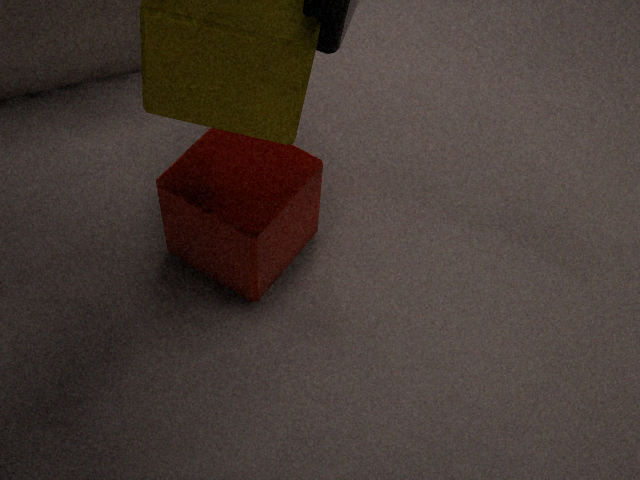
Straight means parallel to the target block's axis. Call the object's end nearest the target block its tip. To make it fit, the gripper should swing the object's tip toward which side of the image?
Right
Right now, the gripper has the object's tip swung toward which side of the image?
Left
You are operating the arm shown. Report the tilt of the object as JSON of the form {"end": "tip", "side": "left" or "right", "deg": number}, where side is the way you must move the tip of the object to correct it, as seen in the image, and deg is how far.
{"end": "tip", "side": "right", "deg": 6}
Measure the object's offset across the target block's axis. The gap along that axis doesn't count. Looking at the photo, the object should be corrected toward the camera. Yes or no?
No
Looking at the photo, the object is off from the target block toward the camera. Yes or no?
Yes
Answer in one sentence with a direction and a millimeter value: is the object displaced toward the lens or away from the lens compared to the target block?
It is displaced 2.1 mm toward the lens.
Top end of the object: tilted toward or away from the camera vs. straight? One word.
toward
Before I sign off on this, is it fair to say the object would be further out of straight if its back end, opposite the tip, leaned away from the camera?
No
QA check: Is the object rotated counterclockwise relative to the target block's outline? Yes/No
Yes
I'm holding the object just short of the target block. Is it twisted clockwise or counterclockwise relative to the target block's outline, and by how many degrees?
Counterclockwise, 25 degrees.
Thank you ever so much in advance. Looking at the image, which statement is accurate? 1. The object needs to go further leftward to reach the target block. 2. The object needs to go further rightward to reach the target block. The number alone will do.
2
